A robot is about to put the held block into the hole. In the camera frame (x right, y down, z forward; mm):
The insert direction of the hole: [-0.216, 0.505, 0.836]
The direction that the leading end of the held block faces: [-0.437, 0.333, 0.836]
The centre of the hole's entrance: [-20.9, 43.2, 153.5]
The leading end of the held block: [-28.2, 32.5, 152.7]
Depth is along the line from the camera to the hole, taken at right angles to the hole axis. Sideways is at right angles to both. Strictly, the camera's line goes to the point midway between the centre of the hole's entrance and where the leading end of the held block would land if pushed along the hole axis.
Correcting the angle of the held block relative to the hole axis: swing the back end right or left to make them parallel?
Left
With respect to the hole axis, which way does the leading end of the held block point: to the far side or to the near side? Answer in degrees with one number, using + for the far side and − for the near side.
6
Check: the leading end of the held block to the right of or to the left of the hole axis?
Left
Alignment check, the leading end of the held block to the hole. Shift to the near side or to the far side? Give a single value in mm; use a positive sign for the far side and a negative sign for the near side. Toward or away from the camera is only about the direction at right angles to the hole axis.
-7.1
